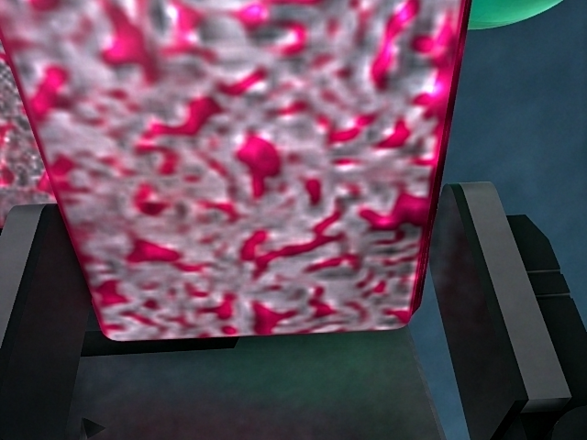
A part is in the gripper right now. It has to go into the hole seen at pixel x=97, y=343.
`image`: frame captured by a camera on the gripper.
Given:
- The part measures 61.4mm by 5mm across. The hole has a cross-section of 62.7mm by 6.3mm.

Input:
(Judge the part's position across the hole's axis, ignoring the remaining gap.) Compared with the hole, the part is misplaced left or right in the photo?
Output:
Right
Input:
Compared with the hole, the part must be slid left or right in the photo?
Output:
Left
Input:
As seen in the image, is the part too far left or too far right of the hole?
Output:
Too far right
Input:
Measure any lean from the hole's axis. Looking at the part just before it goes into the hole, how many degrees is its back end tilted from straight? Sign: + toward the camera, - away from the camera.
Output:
-6.2°
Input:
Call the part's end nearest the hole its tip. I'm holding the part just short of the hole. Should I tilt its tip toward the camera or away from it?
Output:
Away from the camera.
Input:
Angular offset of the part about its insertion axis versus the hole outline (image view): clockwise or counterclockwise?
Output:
clockwise
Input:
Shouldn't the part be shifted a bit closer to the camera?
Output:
No
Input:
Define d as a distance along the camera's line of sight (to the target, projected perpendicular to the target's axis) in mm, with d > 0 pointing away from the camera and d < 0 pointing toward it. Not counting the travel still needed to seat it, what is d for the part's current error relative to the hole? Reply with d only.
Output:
-7
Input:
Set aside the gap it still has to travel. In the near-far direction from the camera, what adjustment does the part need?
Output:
Move it farther from the camera.
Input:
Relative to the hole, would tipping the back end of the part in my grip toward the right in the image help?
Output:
Yes
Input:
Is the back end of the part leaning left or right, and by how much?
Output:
Left, 8.0°
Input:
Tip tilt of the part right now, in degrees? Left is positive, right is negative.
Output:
-8.0°
